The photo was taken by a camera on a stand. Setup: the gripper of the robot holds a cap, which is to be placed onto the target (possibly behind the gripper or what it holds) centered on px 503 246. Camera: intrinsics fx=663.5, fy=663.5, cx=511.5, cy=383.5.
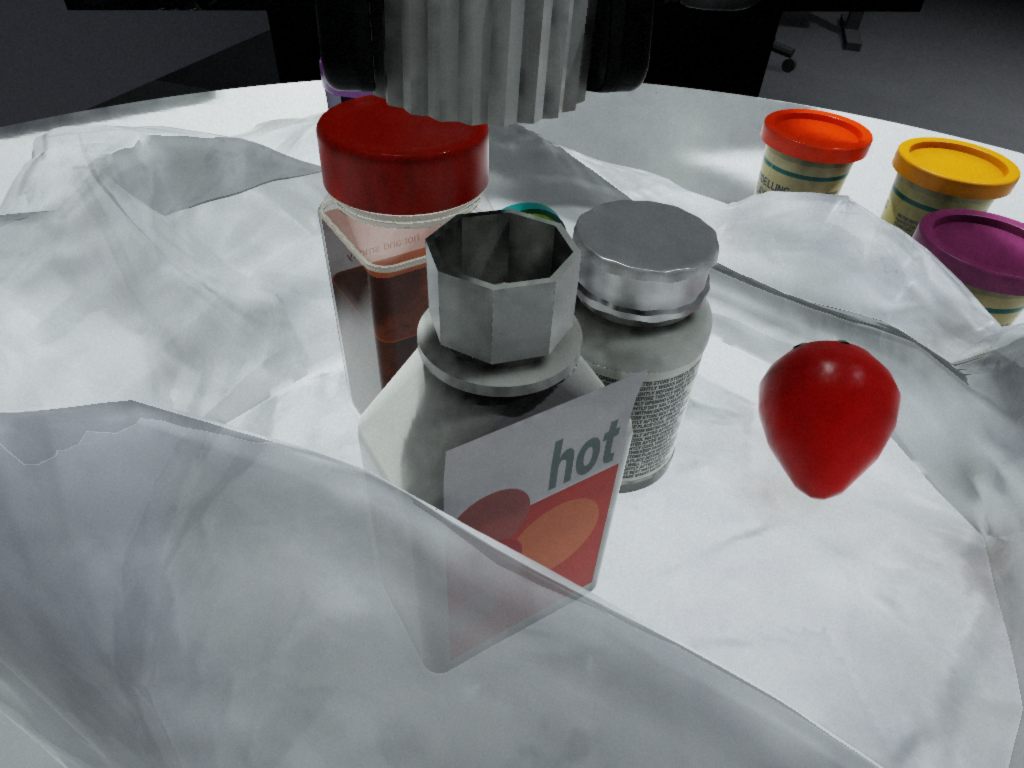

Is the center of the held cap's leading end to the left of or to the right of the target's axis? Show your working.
Leading end at (477, 82), target at (503, 246)
Gap along the axis ≈ 26.6 mm
Pushed straight on, it lands at (476, 239)
Its miss has a component of 27.1 px to the left
Scale that way ≈ 5.66 px/mm
Offset = 27.1 / 5.66 = 4.8 mm
Answer: left
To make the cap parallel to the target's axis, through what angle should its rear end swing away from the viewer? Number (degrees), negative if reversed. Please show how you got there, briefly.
Leading end at (477, 82)
10 mm back along its center line: (479, 8)
If it were straight, that would be at (477, 8)
The difference has a component of 0.1 px toward the viewer
At about 1.83 px/mm, that's 0.1 / 1.83 = 0.1 mm
Its rear end leans asin(0.1 / 10) = 1° that way, so its leading end points away from the viewer
Answer: 1
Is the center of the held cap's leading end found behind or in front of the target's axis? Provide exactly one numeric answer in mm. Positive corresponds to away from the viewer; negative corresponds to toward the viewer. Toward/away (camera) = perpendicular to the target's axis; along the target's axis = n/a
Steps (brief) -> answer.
Leading end at (477, 82), target at (503, 246)
Gap along the axis ≈ 26.6 mm
Pushed straight on, it lands at (476, 239)
Its miss has a component of 6.3 px away from the viewer
Scale that way ≈ 2.92 px/mm
Offset = 6.3 / 2.92 = 2.2 mm
Answer: 2.2
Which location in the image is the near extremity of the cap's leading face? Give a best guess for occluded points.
(474, 125)
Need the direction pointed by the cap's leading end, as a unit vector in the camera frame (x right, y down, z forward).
[-0.07, 0.73, 0.68]
